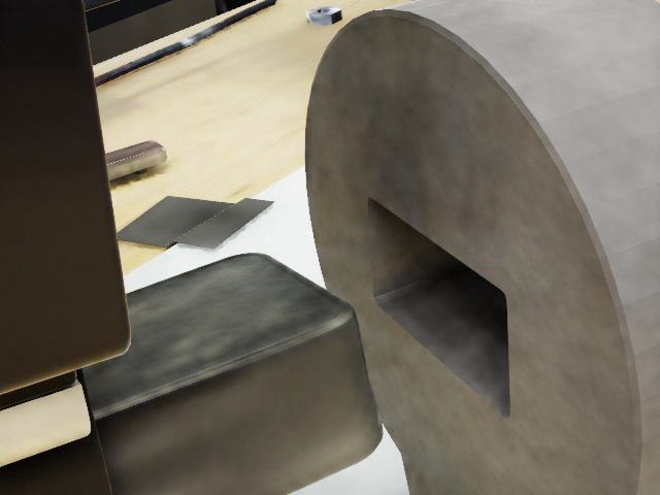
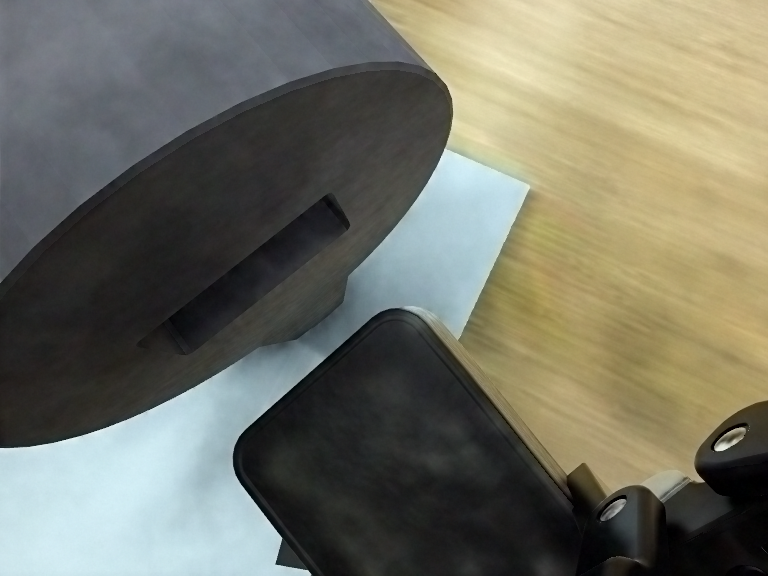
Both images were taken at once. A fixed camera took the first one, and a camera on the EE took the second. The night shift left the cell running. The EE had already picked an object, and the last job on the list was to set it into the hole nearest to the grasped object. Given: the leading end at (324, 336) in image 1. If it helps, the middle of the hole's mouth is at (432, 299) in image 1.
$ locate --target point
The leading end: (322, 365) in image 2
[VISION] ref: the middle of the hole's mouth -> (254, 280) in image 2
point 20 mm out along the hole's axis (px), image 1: (352, 330)
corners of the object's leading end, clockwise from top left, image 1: (267, 248), (366, 306), (391, 438), (291, 359)
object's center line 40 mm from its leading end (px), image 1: (141, 409)
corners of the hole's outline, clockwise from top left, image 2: (129, 348), (334, 188), (351, 227), (189, 355)
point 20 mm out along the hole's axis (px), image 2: (304, 344)
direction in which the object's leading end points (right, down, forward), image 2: [-0.64, -0.75, 0.16]
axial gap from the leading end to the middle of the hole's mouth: 26.8 mm
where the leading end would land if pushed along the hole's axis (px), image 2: (254, 277)
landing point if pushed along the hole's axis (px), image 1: (434, 295)
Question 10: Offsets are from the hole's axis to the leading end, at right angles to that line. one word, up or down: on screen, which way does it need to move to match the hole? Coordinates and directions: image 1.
down
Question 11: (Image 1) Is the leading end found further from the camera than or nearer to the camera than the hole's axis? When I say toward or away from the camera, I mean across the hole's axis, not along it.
nearer
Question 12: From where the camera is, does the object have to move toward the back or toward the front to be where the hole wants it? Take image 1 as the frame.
back
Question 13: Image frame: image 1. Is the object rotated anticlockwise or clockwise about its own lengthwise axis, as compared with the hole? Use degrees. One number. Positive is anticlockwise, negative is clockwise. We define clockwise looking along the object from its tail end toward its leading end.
9.7
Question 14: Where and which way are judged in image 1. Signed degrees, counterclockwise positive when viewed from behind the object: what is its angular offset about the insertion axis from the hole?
+9.7
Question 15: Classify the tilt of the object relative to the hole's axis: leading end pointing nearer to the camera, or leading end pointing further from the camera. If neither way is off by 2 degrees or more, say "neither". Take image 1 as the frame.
neither
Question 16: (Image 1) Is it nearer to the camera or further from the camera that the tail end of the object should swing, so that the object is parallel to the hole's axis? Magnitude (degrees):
further, 0.6 degrees
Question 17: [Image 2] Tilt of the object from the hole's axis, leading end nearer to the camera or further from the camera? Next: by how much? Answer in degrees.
nearer, 0.5 degrees
